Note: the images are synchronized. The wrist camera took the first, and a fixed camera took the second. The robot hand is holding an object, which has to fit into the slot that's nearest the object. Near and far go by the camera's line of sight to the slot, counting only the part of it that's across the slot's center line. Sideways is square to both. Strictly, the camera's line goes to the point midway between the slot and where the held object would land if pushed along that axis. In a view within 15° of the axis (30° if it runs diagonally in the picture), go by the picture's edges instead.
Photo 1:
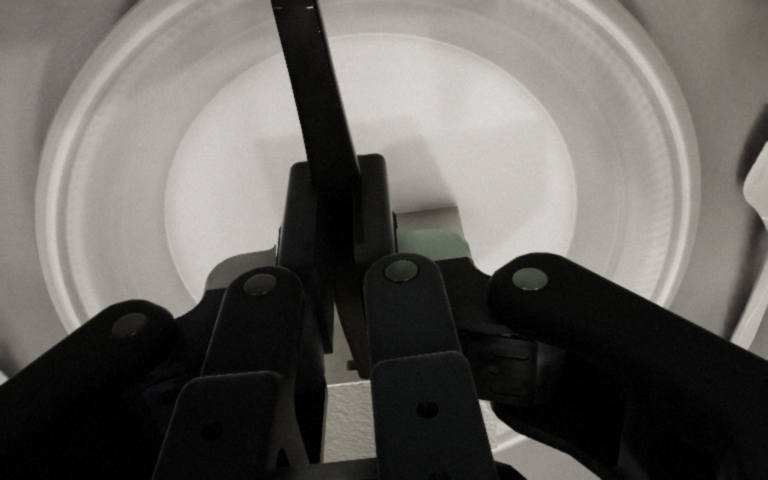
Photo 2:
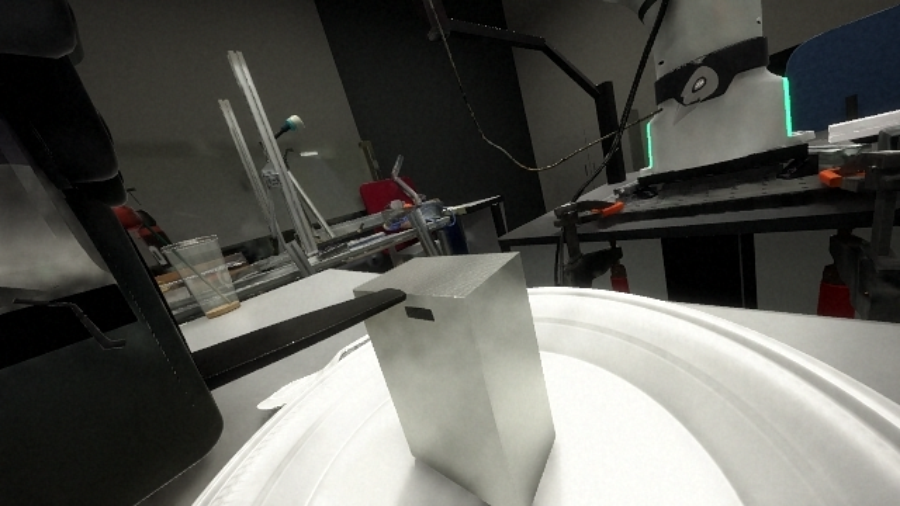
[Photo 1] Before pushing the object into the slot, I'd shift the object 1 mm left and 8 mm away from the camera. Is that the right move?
Not yet. Swing the object's tail end 8.2° away from the camera, pivoting on its leading end. Roll it 10.2° counterclockwise, as seen from its tail end. Then make that move, and push it straight in.
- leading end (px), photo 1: (374, 378)
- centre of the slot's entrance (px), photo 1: (367, 363)
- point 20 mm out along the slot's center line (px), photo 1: (356, 309)
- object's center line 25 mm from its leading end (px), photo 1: (361, 318)
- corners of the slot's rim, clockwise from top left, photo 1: (346, 360), (388, 356), (388, 366), (346, 371)
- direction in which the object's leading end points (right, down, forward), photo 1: [0.12, 0.72, 0.69]
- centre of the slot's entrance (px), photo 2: (418, 313)
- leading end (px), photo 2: (400, 292)
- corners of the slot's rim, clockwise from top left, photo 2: (404, 305), (431, 308), (434, 321), (407, 317)
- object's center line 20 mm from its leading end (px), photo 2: (335, 318)
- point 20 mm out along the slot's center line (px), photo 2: (363, 354)
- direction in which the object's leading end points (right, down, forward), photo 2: [0.62, -0.19, 0.76]
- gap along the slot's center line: 2 mm
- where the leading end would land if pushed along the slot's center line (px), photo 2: (406, 288)
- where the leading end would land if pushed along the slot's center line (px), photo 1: (376, 384)
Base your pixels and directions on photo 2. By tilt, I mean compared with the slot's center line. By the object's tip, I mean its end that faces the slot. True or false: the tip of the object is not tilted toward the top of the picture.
True
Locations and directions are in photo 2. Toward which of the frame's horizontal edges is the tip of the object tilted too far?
Toward the bottom edge
